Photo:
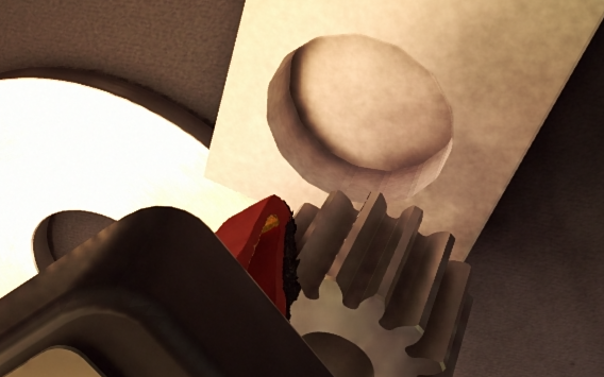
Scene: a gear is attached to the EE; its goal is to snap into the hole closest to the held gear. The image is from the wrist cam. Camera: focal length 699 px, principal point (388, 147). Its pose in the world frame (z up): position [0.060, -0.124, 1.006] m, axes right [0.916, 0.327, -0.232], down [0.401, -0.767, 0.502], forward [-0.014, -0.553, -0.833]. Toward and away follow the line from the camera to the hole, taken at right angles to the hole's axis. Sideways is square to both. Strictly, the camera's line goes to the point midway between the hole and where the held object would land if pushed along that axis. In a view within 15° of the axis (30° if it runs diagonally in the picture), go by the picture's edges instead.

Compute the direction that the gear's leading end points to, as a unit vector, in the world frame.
[0.04, 0.05, -1.00]
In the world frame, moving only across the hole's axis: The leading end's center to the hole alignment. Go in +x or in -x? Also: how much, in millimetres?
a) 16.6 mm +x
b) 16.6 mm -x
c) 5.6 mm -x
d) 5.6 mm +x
b
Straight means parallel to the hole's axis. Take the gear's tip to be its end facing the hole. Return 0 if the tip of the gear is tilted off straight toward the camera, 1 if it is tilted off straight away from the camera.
0
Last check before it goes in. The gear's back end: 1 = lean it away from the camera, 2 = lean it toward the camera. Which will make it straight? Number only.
2
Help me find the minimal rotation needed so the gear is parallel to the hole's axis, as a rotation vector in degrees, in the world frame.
[-3, 3, 0]
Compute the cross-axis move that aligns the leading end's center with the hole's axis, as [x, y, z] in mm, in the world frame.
[-16.6, 17.7, 0.0]
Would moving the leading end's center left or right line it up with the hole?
Left
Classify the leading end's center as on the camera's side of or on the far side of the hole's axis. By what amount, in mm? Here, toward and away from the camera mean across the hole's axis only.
17.2 mm to the far side
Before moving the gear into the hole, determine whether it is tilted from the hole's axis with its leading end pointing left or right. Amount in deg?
2.5° right
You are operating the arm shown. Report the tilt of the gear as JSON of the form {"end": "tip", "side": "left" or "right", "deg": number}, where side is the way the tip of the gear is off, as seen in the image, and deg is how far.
{"end": "tip", "side": "right", "deg": 2.5}
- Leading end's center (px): (375, 270)
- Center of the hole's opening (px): (357, 124)
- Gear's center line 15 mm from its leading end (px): (352, 321)
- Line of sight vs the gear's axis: 45.9°
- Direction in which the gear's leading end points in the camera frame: [0.29, -0.52, 0.80]
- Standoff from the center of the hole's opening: 22.0 mm
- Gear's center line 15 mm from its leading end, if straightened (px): (356, 321)
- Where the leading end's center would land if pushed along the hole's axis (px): (398, 210)
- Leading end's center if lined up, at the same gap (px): (327, 177)
